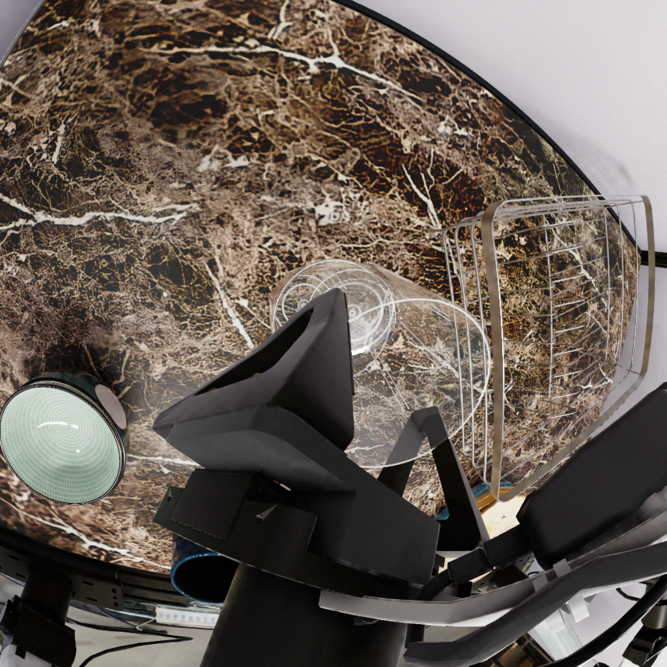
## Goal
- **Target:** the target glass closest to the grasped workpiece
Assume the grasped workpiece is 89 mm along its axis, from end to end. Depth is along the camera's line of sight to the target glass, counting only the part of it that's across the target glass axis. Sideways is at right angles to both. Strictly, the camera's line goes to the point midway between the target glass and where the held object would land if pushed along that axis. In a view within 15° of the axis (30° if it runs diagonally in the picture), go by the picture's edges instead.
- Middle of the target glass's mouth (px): (335, 322)
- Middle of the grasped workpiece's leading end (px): (351, 311)
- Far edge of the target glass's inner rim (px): (383, 345)
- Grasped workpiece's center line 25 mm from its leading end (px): (361, 328)
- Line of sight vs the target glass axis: 22 degrees
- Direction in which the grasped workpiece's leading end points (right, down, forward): [-0.18, -0.43, 0.88]
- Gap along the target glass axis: 1.33 cm
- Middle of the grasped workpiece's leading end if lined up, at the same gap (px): (342, 326)
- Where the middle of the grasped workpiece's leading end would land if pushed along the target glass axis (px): (344, 308)
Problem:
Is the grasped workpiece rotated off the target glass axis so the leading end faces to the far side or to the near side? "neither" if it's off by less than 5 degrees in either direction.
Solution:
neither
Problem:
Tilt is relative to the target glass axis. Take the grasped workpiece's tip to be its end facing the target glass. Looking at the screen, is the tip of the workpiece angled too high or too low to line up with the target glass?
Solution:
Too high
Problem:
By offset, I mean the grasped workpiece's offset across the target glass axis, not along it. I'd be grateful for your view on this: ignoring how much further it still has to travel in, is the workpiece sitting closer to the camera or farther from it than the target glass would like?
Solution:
farther
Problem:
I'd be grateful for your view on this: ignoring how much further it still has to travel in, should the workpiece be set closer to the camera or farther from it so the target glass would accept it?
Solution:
closer
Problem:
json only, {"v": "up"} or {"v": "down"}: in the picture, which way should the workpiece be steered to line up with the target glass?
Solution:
{"v": "down"}
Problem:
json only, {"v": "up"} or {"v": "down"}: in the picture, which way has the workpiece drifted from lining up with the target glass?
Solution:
{"v": "up"}
